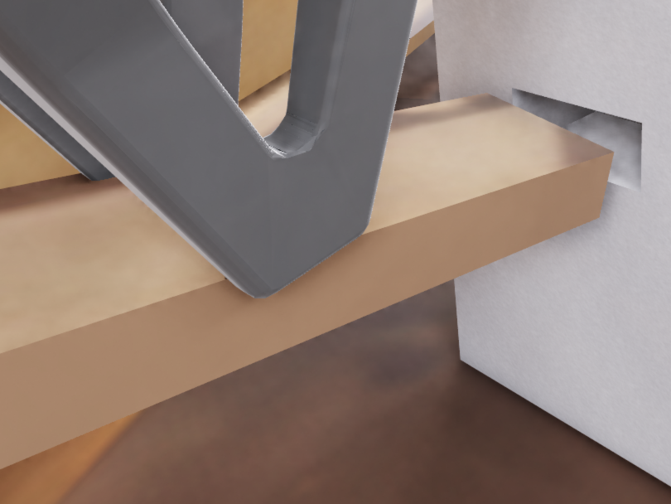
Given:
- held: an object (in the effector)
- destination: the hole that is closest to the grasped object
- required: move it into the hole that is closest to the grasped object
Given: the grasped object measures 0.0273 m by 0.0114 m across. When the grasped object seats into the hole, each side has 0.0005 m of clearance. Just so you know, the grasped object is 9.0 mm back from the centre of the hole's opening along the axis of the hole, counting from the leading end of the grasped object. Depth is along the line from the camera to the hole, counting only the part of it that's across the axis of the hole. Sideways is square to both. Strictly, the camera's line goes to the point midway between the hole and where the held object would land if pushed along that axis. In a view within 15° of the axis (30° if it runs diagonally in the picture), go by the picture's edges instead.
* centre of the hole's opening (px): [573, 137]
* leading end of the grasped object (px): [540, 152]
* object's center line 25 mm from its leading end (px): [429, 184]
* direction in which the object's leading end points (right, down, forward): [0.67, -0.15, 0.72]
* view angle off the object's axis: 41 deg
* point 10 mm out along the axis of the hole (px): [535, 156]
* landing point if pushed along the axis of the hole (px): [574, 135]
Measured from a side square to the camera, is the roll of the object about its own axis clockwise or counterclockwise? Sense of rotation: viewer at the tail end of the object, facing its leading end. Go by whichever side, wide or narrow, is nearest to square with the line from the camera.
clockwise
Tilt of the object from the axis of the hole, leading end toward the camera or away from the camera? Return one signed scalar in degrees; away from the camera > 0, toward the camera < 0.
6
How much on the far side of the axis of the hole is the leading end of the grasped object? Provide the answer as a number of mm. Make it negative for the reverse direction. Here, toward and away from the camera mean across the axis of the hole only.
-0.6
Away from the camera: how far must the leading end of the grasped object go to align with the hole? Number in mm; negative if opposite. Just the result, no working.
0.6
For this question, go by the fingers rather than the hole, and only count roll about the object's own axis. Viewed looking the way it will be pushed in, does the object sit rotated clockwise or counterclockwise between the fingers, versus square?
clockwise
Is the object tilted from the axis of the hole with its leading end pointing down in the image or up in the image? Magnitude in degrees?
6 deg down
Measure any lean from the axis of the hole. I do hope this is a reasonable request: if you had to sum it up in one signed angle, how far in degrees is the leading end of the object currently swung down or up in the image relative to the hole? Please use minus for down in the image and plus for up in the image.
-6°
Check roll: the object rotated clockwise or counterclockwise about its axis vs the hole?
clockwise
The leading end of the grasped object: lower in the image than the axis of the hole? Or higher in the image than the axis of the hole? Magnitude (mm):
0.2 mm higher
